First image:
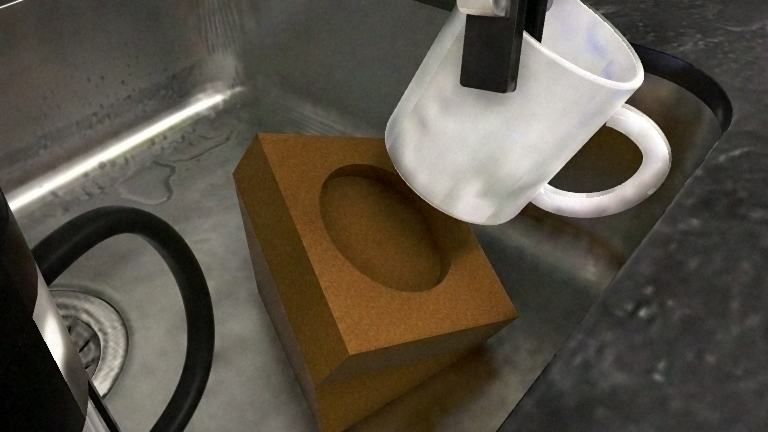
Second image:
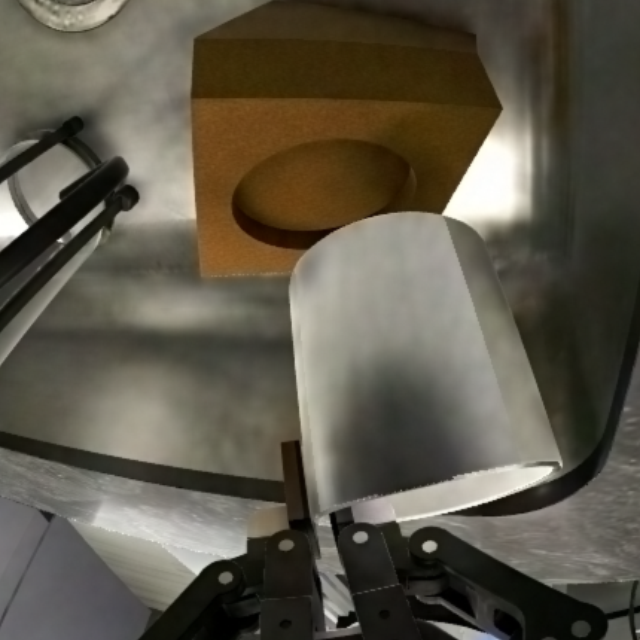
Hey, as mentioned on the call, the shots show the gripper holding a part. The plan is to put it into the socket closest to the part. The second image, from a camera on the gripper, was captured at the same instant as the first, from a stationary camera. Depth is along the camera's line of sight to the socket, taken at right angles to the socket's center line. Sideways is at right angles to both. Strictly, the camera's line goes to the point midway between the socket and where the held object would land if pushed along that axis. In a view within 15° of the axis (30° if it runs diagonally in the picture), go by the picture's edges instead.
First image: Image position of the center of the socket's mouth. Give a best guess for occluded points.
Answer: (388, 224)

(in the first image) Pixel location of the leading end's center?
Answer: (451, 168)

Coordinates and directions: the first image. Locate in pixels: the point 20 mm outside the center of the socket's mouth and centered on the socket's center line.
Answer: (409, 201)

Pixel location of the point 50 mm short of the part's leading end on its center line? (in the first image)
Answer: (509, 91)

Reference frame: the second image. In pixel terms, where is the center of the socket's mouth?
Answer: (324, 201)

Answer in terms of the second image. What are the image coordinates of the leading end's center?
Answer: (388, 270)

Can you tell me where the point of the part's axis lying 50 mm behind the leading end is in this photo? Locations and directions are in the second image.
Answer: (415, 391)

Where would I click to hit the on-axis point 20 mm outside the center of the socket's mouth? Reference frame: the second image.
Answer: (331, 242)

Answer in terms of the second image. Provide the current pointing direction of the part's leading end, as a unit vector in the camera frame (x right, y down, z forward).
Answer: [-0.17, -0.83, 0.52]

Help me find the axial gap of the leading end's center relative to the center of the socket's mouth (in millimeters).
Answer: 38 mm

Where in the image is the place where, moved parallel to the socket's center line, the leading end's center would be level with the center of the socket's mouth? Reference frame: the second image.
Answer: (370, 191)

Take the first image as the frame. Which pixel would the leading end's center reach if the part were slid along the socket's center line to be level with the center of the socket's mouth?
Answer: (410, 212)

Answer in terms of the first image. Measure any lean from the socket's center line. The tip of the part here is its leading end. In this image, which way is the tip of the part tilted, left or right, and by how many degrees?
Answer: Right, 5 degrees

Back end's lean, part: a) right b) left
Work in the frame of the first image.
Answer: b

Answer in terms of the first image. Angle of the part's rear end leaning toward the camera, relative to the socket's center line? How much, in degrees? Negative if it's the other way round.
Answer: -1

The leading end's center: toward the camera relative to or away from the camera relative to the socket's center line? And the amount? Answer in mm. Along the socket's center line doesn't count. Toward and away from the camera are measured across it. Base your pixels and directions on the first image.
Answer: Away, 19 mm

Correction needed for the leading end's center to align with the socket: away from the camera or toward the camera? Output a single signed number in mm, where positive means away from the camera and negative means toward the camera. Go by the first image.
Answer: -19
